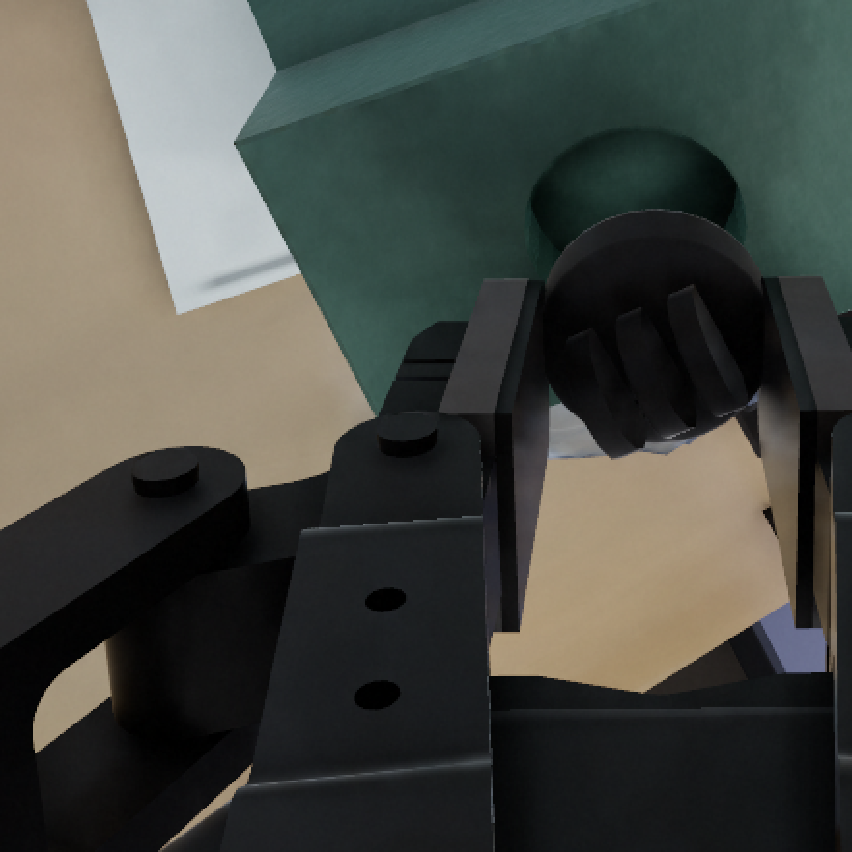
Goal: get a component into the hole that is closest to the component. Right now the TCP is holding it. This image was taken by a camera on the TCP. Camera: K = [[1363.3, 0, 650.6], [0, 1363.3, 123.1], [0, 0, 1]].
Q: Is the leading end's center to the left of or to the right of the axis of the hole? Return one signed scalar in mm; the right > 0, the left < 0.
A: 2
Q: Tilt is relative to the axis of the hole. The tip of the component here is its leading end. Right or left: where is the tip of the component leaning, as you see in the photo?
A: right
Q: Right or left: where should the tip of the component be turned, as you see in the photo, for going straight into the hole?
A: left
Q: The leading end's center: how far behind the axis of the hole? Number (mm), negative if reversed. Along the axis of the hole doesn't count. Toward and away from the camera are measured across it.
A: 5
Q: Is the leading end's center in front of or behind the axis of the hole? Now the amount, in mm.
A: Behind, 5 mm
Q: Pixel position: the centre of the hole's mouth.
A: x=635, y=228
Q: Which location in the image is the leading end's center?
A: x=655, y=308
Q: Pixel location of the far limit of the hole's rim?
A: x=643, y=325
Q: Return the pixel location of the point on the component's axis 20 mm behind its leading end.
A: x=657, y=404
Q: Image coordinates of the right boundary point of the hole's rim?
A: x=747, y=220
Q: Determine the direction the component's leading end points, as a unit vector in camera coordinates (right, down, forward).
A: [-0.01, -0.38, 0.92]
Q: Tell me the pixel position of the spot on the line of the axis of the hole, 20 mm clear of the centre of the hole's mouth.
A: x=641, y=311
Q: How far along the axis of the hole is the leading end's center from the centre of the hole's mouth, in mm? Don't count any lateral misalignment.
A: 11 mm
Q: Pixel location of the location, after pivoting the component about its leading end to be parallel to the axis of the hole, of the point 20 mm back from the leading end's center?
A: x=663, y=405
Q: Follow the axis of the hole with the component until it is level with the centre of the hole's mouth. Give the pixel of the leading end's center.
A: x=651, y=265
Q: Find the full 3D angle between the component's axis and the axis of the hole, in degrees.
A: 2°
